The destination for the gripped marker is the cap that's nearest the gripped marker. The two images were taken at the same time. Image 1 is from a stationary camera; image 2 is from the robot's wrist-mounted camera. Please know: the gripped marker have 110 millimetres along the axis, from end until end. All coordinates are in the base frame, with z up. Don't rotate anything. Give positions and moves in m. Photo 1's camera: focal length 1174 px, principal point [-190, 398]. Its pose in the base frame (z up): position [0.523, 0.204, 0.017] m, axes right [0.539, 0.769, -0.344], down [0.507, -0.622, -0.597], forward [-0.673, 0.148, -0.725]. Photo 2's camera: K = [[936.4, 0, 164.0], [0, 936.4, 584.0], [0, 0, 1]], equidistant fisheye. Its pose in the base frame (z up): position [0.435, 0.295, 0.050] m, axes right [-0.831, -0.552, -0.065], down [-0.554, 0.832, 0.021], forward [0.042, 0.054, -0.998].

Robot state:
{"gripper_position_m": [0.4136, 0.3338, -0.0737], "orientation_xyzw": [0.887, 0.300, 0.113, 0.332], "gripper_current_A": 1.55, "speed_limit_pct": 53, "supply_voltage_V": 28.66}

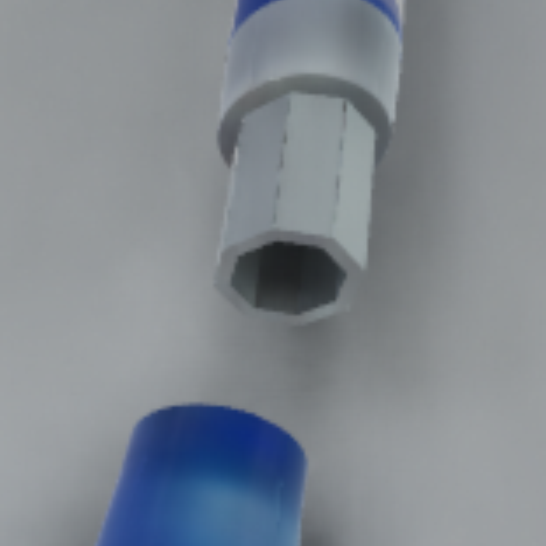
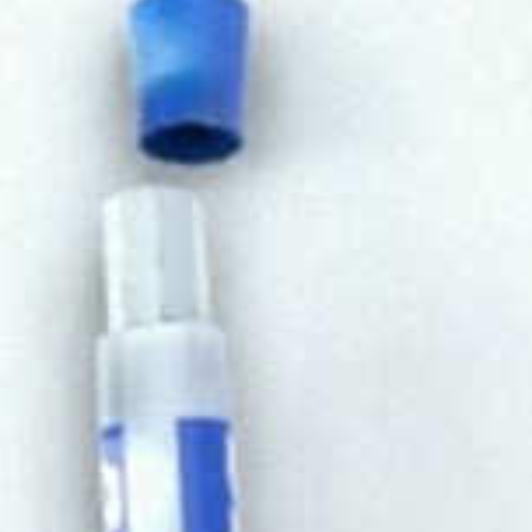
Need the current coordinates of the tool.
[0.4136, 0.3338, -0.0737]
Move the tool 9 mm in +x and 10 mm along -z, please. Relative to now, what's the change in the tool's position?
[0.0090, 0.0000, -0.0100]
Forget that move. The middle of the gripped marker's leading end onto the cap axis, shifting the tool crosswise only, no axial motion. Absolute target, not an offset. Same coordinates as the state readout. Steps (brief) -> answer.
Now at [0.4136, 0.3338, -0.0737]
Move by [-0.0039, -0.0027, -0.0095]
x: 0.4136 - 0.0039 = 0.4097
y: 0.3338 - 0.0027 = 0.3311
z: -0.0737 - 0.0095 = -0.0832
Answer: [0.4097, 0.3311, -0.0832]
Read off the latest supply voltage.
28.66 V
